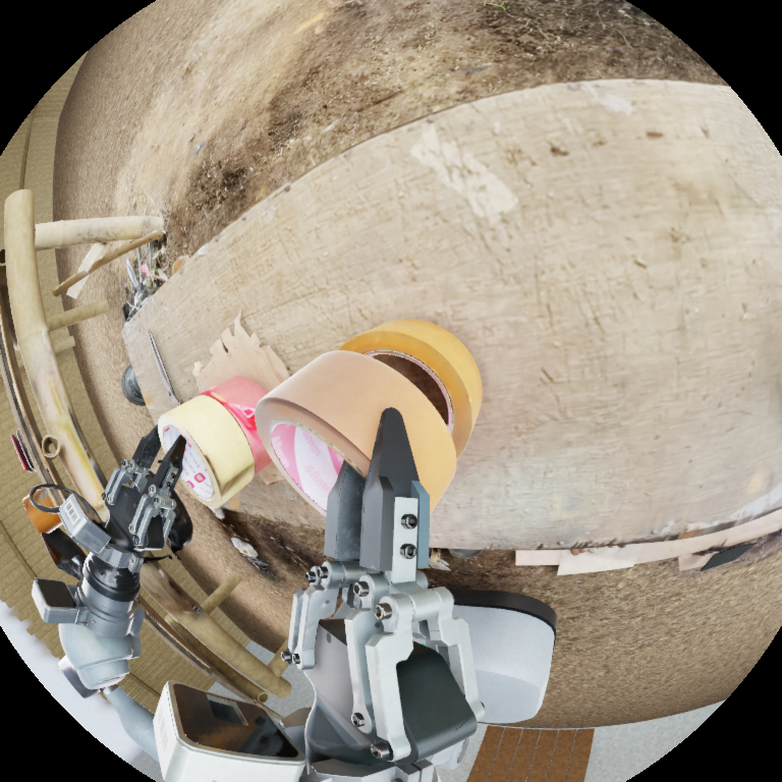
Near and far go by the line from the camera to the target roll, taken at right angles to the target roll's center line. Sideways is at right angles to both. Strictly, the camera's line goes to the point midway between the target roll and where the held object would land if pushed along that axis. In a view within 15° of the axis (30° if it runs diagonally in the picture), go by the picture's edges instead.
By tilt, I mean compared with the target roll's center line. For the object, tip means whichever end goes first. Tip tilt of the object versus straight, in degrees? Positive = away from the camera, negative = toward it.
-17°

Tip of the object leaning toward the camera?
Yes
